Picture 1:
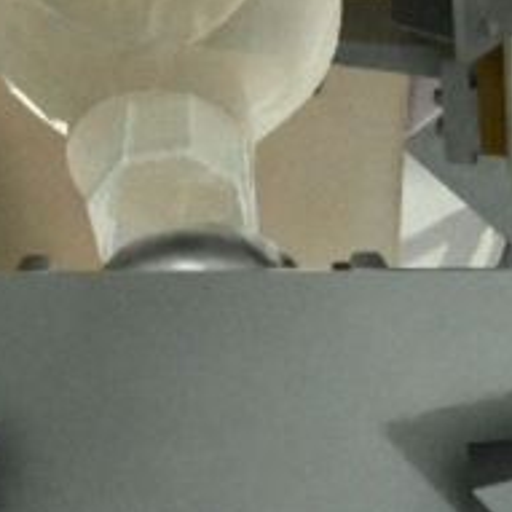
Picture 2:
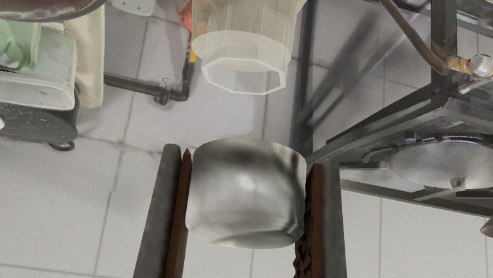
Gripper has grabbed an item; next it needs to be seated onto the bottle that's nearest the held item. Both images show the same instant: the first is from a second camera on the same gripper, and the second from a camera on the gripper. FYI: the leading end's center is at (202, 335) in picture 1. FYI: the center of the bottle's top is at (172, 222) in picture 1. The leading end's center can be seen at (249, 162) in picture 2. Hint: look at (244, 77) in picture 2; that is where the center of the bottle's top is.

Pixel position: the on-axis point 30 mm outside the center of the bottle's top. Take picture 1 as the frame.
(168, 369)

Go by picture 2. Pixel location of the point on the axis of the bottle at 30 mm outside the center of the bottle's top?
(231, 182)

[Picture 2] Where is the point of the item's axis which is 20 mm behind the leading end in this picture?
(242, 236)

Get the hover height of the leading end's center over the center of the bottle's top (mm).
24.2 mm

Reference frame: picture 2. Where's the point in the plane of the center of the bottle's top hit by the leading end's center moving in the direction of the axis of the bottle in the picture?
(258, 79)

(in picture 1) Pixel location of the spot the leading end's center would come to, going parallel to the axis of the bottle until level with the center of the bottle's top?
(201, 221)

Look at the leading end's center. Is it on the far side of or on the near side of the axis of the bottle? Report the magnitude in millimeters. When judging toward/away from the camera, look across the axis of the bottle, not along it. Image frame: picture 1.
near side, 0.3 mm

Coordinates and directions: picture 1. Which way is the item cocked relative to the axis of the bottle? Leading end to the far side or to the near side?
far side

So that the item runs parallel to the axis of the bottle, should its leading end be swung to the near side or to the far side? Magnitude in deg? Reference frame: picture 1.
near side, 7°

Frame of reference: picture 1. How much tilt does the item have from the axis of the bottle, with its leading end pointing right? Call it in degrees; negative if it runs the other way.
-1

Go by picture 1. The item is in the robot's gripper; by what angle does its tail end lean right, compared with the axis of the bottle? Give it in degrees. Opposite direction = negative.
1

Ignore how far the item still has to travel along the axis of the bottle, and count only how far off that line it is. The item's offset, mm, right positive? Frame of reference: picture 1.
4.0 mm

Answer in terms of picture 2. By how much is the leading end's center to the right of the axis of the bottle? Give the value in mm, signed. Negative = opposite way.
4.0

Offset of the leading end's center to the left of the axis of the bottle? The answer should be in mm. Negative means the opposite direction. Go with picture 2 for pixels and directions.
-4.0
